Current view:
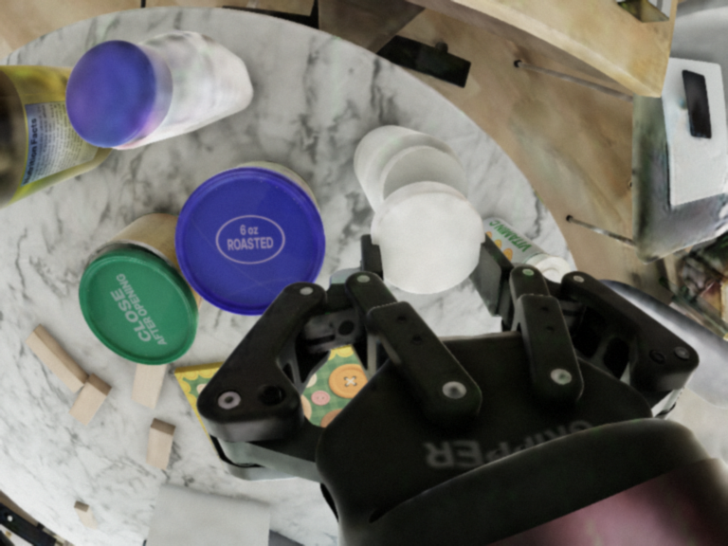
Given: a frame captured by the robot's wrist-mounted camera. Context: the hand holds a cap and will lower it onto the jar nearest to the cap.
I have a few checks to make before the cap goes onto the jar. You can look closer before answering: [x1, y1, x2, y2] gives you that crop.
[270, 40, 540, 310]
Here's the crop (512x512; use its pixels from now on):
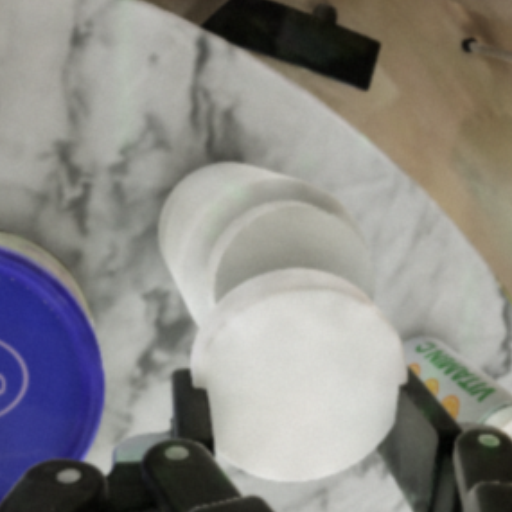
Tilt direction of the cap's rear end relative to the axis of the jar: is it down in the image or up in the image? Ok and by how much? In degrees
down, 4°
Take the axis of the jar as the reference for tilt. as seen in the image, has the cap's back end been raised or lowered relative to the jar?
it's been lowered.
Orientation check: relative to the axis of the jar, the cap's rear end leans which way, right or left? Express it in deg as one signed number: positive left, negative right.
4
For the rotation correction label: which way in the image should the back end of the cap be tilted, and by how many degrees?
Right, 4°
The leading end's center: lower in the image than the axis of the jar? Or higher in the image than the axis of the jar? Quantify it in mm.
lower, 14.9 mm
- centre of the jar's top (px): [297, 289]
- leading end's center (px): [292, 365]
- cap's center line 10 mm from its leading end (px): [300, 383]
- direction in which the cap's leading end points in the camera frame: [-0.04, -0.48, 0.87]
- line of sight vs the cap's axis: 25°
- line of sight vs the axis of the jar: 20°
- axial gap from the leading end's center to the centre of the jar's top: 12.8 mm
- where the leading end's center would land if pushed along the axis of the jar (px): [279, 348]
